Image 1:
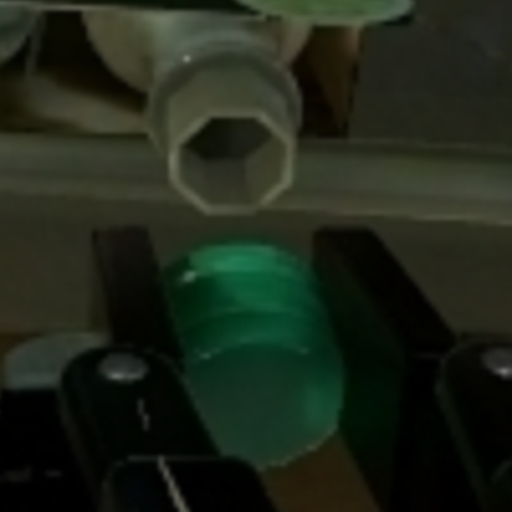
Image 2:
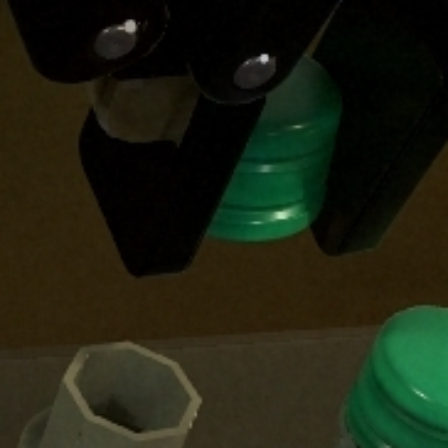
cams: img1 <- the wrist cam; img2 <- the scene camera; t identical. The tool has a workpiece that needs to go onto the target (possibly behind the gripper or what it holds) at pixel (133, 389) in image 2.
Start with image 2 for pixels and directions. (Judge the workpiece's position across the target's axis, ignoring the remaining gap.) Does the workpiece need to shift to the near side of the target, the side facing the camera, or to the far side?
near

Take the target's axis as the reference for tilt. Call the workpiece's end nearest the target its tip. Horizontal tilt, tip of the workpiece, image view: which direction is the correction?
Left

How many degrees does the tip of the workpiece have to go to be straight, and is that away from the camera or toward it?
4°, away from the camera

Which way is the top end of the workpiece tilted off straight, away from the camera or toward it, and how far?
Away from the camera, 4 degrees

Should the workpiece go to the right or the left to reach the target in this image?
The left

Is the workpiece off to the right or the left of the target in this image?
The right

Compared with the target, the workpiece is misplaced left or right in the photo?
Right
